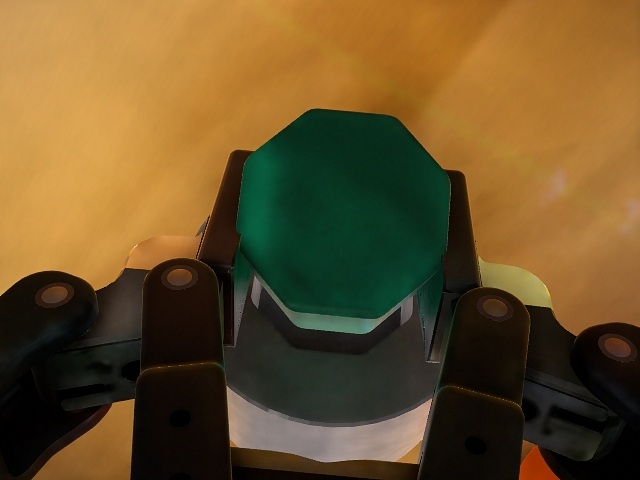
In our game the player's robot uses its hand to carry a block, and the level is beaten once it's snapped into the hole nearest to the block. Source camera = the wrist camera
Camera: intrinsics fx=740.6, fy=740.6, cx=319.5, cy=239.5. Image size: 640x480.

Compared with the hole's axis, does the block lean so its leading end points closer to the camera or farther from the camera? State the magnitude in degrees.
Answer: 22 degrees farther

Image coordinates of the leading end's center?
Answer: (339, 248)

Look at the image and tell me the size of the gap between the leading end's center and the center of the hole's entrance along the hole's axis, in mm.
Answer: 14

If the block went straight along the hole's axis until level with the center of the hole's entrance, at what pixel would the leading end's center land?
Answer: (335, 279)

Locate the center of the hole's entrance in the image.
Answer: (334, 279)

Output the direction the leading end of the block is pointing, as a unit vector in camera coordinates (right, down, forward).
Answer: [0.01, 0.20, 0.98]

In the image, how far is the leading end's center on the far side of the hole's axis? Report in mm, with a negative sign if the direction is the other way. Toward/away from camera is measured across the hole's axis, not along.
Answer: 0

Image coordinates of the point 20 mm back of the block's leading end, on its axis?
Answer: (341, 230)
